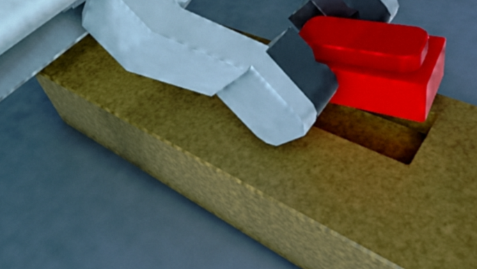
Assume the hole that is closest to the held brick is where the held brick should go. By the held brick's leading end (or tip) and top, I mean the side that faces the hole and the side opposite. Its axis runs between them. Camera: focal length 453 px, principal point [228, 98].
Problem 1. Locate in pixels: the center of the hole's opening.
[358, 113]
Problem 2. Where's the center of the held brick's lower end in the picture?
[362, 83]
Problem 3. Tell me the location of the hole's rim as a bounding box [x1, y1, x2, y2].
[283, 72, 439, 165]
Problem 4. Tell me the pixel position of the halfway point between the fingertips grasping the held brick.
[342, 80]
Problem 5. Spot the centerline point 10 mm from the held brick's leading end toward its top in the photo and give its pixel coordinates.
[360, 49]
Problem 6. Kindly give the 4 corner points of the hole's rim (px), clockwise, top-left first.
[317, 72], [439, 114], [409, 165], [283, 113]
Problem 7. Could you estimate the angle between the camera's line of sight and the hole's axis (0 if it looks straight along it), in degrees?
43
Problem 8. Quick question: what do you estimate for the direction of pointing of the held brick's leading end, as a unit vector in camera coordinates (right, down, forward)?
[0.24, 0.72, 0.65]
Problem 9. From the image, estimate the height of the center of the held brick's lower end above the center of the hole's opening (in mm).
11
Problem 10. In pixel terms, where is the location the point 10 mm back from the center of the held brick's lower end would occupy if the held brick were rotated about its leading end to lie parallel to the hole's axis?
[363, 50]
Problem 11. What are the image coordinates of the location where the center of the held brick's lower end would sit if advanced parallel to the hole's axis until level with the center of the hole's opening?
[361, 115]
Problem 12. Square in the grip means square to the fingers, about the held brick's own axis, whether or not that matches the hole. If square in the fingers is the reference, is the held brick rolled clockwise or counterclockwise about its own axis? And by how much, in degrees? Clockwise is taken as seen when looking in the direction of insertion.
6° counterclockwise
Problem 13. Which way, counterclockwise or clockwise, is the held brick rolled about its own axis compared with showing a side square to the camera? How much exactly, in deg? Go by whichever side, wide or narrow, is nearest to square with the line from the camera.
22° clockwise
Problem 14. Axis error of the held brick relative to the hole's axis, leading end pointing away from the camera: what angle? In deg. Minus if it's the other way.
-1
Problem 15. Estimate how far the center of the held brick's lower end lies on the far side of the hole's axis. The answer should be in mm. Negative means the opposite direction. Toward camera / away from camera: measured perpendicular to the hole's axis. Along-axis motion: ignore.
0
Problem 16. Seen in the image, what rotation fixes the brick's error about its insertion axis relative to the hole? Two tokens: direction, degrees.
clockwise 7
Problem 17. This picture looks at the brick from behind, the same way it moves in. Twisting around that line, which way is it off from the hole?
Counterclockwise.
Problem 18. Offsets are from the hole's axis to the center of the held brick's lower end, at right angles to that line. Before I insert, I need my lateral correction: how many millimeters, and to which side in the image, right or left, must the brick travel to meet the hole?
1 mm, left
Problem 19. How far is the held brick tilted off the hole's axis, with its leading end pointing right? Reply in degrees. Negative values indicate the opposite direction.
4
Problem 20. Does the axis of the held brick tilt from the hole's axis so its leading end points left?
no
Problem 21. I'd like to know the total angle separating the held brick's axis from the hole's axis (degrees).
4
